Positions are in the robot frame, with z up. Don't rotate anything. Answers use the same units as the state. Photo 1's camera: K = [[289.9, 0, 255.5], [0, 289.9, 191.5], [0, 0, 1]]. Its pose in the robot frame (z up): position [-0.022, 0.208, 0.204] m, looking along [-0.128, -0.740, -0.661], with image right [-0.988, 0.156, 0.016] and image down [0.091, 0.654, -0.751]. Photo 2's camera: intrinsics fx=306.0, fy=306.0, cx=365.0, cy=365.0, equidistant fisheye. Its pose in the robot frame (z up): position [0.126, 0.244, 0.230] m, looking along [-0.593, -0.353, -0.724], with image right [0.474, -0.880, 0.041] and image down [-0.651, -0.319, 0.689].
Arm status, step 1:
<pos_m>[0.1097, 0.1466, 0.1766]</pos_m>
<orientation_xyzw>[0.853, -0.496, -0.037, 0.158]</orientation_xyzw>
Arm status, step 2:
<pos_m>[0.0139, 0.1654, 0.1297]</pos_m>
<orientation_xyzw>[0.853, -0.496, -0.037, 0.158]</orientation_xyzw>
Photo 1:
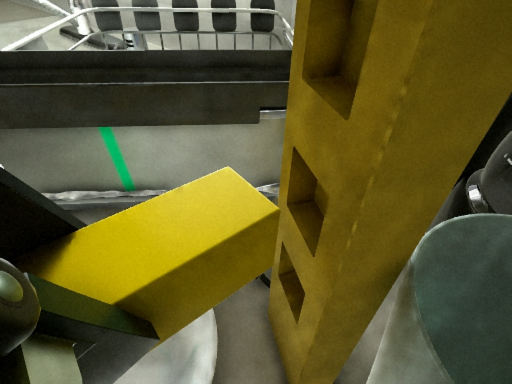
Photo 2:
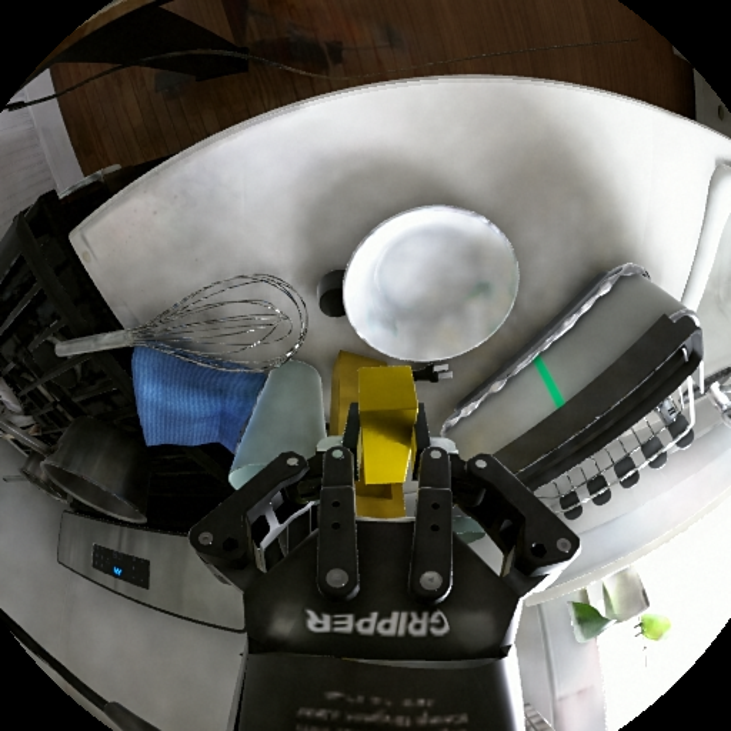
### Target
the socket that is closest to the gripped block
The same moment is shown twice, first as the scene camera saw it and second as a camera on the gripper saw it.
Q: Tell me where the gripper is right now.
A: [0.0139, 0.1654, 0.1297]

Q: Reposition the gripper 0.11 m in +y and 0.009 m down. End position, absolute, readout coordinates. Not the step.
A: [0.0139, 0.2754, 0.1207]

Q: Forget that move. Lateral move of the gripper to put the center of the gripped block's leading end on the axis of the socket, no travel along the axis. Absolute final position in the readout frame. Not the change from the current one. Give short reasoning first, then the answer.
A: Now at [0.0139, 0.1654, 0.1297]
Move by [0.0000, -0.0003, 0.0021]
x: 0.0139 + 0.0000 = 0.0139
y: 0.1654 - 0.0003 = 0.1651
z: 0.1297 + 0.0021 = 0.1318
Answer: [0.0139, 0.1651, 0.1318]

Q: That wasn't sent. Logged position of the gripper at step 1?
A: [0.1097, 0.1466, 0.1766]
